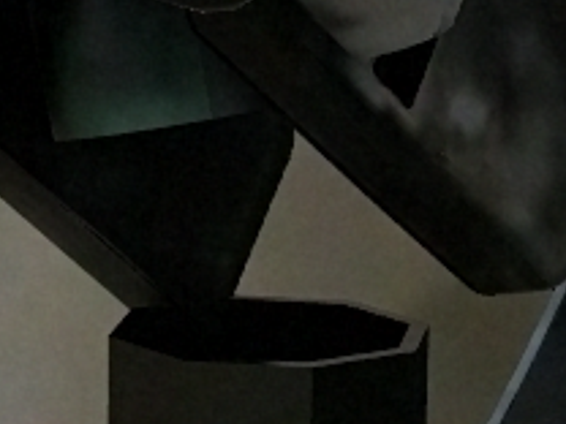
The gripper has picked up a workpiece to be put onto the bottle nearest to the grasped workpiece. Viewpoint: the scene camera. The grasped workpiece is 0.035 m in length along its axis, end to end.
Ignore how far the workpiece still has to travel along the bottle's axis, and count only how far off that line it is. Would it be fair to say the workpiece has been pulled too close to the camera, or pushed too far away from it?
pulled

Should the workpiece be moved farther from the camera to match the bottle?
Yes

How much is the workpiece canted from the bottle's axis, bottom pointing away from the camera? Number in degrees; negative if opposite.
-7

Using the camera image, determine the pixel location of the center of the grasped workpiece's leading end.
[253, 103]

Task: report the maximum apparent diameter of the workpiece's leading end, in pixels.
406 px

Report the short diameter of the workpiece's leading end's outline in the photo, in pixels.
16 px

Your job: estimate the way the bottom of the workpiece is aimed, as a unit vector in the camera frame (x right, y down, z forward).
[0.18, 0.97, 0.14]

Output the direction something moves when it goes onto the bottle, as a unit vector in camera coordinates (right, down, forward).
[-0.01, 0.96, 0.27]

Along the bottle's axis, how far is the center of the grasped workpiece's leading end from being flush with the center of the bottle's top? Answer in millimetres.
18 mm

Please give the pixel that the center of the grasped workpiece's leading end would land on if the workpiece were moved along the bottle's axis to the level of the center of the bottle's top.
[250, 337]

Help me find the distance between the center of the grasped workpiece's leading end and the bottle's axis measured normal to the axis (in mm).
3 mm
